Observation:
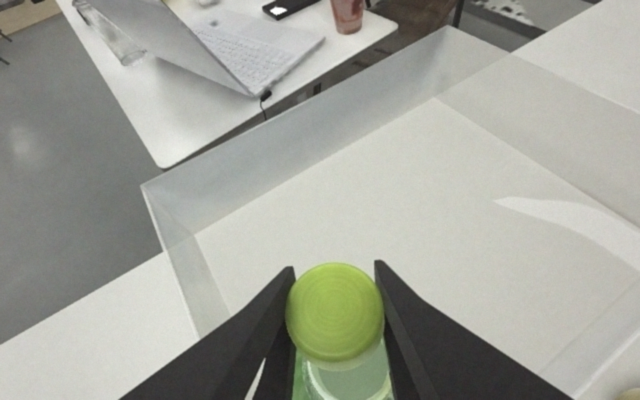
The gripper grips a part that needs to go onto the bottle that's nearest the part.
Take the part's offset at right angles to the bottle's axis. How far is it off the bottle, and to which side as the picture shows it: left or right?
3.4 mm to the left

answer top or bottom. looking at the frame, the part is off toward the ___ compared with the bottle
top

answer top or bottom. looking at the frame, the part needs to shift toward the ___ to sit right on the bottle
bottom

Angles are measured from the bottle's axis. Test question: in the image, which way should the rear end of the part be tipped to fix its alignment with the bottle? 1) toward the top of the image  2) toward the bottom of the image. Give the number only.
2
